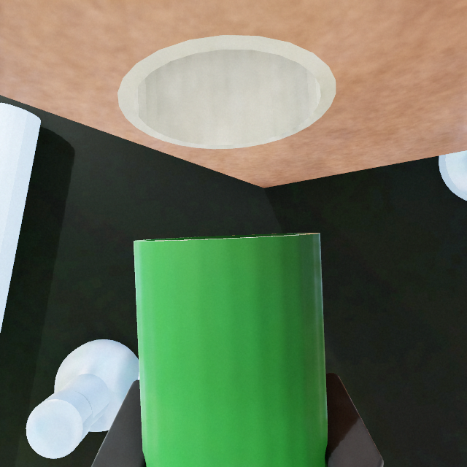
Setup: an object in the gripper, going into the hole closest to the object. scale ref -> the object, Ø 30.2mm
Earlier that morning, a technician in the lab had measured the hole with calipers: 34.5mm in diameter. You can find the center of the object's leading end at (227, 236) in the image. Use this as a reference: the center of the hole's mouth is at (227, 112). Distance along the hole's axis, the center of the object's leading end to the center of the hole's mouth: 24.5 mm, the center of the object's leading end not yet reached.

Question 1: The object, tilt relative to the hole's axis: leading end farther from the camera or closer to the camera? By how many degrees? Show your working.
If it were straight, the object would be seen about 87° from end-on
It's seen about 91° from end-on
Its rear end leans 91 - 87 = 4° farther from the camera, so its leading end points closer to the camera
Answer: closer, 4°
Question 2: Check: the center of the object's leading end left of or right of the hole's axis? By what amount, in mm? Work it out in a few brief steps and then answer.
Leading end at (227, 236), hole at (227, 112)
Gap along the axis ≈ 24.5 mm
Pushed straight in, it lands at (219, 98)
Its miss has a component of 7.2 px left
Scale that way ≈ 5.41 px/mm
Offset = 7.2 / 5.41 = 1.3 mm
Answer: left, 1.3 mm
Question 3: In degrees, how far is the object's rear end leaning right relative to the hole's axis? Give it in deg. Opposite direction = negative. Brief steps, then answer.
Leading end at (227, 236)
30 mm back along its center line: (234, 411)
If it were straight, that would be at (236, 419)
The difference has a component of 2.2 px left
At about 5.97 px/mm, that's 2.2 / 5.97 = 0.4 mm
Its rear end leans asin(0.4 / 30) = 1° that way, so its leading end points right
Answer: -1
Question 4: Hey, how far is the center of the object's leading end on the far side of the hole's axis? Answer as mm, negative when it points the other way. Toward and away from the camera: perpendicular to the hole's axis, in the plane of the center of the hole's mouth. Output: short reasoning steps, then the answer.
Leading end at (227, 236), hole at (227, 112)
Gap along the axis ≈ 24.5 mm
Pushed straight in, it lands at (219, 98)
Its miss has a component of 14.3 px closer to the camera
Scale that way ≈ 2.75 px/mm
Offset = 14.3 / 2.75 = 5.2 mm
Answer: -5.2
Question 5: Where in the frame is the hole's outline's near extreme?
(226, 49)
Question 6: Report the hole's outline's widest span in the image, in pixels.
186 px
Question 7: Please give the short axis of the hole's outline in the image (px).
95 px
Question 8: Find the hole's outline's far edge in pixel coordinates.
(228, 145)
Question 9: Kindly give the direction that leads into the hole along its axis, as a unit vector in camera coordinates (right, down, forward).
[-0.05, -1.00, 0.07]
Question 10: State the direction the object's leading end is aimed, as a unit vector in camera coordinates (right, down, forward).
[-0.04, -1.00, -0.01]
